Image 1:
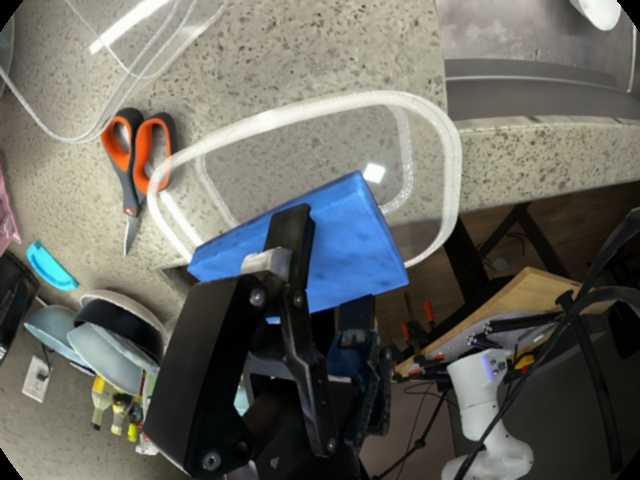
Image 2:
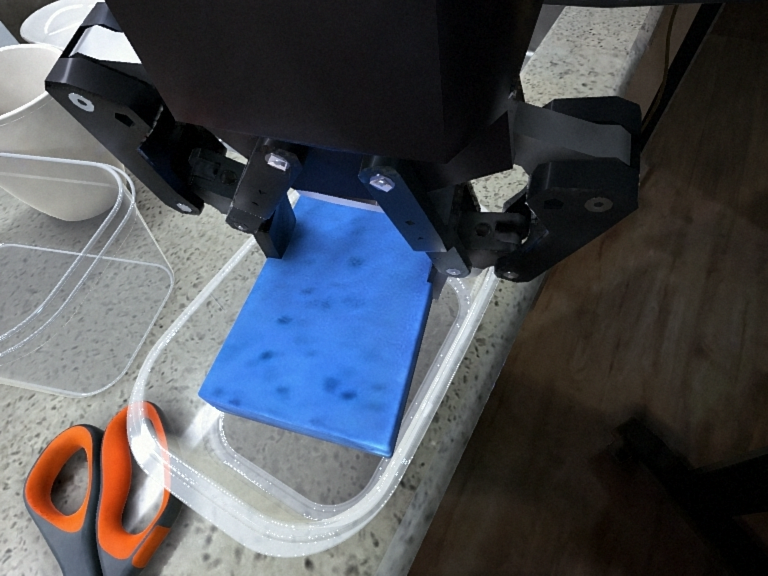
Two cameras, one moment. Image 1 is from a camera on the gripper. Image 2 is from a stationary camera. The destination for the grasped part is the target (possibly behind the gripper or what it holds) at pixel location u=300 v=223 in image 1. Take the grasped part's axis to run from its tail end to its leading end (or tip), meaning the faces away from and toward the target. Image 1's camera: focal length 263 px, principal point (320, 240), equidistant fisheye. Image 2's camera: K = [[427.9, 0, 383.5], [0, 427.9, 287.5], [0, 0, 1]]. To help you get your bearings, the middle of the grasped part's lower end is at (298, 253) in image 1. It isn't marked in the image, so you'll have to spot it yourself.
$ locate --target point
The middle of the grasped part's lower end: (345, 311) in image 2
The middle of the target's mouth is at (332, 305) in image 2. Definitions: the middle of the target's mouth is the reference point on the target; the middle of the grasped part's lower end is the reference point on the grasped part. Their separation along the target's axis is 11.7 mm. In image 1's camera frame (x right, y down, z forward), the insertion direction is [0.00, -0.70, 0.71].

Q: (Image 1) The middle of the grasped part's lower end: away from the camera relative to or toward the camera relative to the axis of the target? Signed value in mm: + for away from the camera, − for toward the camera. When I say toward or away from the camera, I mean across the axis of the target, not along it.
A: +13.6

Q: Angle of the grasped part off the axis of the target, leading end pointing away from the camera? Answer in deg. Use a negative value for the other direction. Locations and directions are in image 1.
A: 0

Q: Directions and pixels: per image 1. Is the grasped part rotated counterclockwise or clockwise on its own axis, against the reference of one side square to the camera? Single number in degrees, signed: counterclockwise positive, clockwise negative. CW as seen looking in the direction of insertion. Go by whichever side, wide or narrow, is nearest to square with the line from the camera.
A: +35

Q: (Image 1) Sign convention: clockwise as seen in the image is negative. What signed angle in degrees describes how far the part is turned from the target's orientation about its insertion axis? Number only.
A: 14

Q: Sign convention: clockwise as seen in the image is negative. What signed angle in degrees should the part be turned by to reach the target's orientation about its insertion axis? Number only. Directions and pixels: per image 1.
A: -14
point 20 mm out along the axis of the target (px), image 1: (298, 247)
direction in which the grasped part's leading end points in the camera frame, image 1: [0.00, -0.71, 0.70]
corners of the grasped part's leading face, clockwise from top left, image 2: (313, 208), (450, 231), (392, 461), (216, 411)
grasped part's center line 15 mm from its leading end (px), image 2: (340, 293)
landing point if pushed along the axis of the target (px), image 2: (349, 324)
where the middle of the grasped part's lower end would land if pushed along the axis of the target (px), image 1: (299, 239)

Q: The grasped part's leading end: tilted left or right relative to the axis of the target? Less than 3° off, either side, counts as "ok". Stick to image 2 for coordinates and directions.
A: ok
